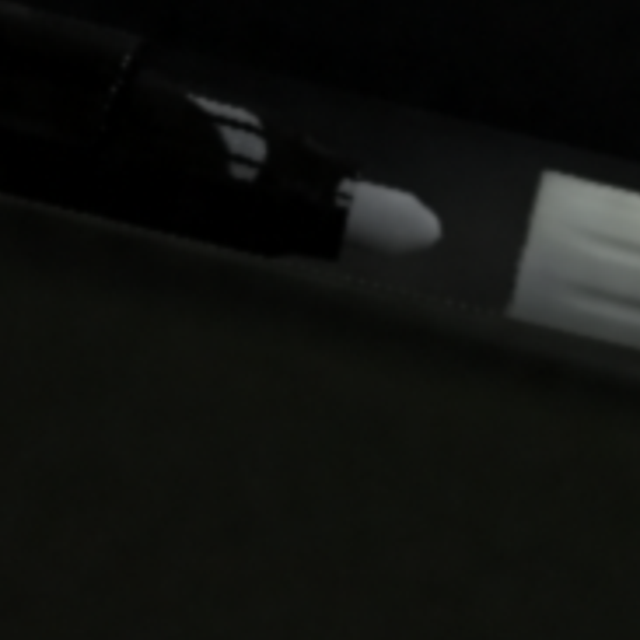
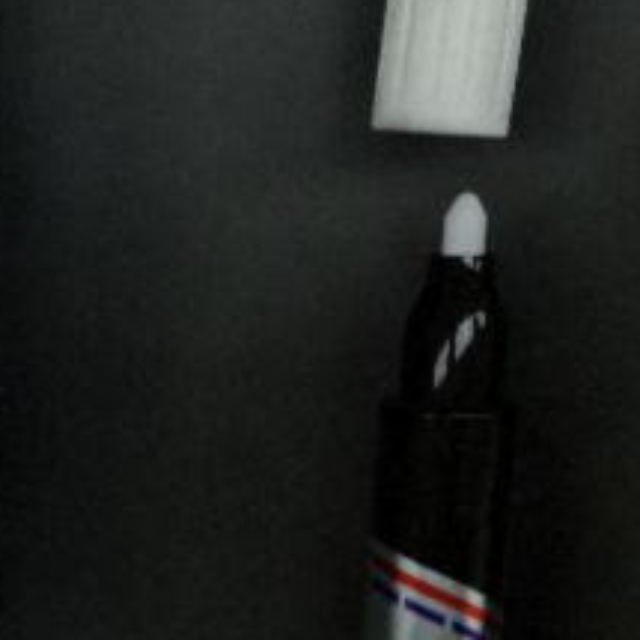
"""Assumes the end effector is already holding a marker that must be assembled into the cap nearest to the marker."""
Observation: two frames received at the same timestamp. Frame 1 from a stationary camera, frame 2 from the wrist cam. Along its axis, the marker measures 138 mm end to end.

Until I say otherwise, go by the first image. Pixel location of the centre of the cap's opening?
(516, 268)

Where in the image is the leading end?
(441, 235)

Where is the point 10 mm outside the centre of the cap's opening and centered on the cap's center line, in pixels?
(371, 232)

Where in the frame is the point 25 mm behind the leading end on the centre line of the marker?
(61, 138)

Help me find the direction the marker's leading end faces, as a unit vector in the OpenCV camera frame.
[0.97, 0.25, 0.04]

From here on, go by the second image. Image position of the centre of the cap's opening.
(438, 133)

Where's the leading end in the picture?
(468, 191)

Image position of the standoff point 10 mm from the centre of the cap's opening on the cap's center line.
(423, 236)

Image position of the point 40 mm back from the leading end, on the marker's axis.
(436, 571)

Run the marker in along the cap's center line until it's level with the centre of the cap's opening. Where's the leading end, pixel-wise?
(476, 136)

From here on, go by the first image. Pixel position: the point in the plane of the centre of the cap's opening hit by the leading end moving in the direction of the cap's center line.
(520, 254)

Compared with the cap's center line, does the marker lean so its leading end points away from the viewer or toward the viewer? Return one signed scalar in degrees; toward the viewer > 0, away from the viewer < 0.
-4

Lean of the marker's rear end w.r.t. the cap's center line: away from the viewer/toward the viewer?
toward

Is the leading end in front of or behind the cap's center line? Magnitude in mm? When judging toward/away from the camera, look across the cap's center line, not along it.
in front, 4.2 mm

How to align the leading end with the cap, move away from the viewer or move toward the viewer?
away

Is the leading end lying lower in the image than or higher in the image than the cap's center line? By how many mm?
higher, 0.9 mm

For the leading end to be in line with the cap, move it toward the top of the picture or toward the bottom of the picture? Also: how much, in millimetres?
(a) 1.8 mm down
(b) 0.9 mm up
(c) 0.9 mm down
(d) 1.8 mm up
c
